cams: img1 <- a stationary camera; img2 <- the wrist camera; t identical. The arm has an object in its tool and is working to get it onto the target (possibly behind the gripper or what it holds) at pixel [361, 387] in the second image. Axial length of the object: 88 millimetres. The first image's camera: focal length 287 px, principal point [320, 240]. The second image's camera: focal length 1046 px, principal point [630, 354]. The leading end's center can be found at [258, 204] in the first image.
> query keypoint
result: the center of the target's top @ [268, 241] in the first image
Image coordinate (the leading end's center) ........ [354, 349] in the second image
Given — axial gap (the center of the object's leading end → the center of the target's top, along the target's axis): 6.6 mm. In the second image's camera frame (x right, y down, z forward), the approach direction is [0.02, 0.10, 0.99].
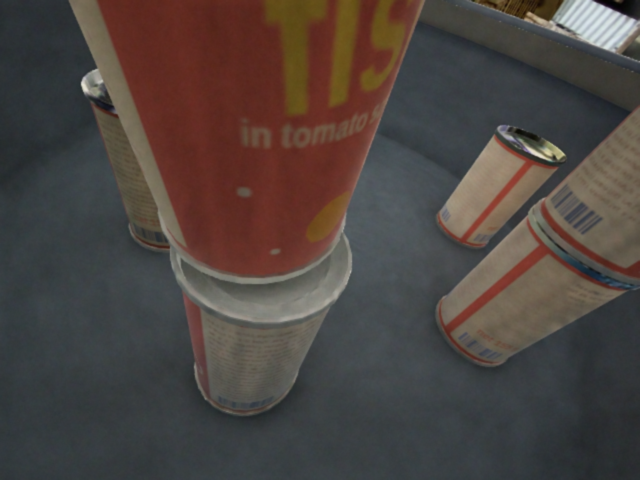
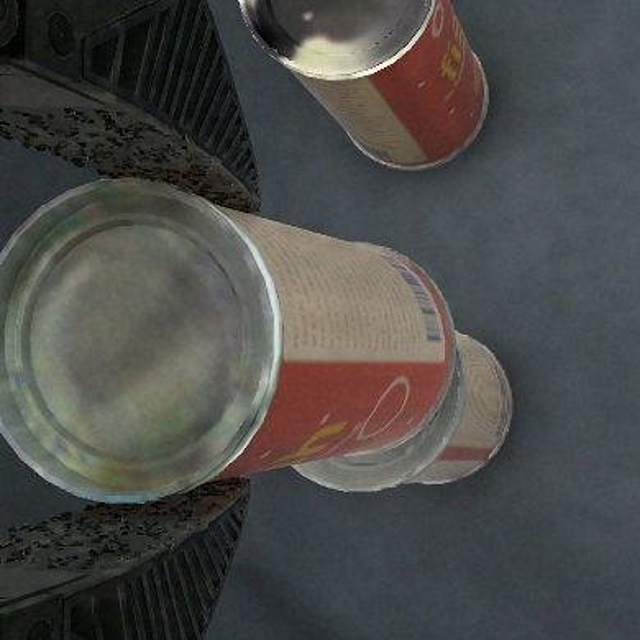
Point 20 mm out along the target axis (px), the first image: [277, 185]
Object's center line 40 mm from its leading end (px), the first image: [257, 53]
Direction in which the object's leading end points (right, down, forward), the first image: [-0.17, 0.57, 0.80]
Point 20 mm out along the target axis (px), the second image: [336, 380]
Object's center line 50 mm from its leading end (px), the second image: [247, 345]
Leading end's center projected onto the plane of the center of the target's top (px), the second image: [362, 351]
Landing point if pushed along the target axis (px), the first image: [256, 221]

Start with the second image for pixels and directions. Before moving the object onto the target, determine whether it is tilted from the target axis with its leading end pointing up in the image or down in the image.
Up

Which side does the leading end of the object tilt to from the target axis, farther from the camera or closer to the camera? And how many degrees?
Closer, 6°

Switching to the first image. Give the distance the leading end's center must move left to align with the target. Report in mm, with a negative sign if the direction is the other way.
-4.2

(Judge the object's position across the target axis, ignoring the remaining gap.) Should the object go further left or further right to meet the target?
right

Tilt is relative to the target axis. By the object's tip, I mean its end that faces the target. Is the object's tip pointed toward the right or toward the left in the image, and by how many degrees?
Toward the right, 4°

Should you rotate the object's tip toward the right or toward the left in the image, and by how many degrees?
Toward the left, 4°
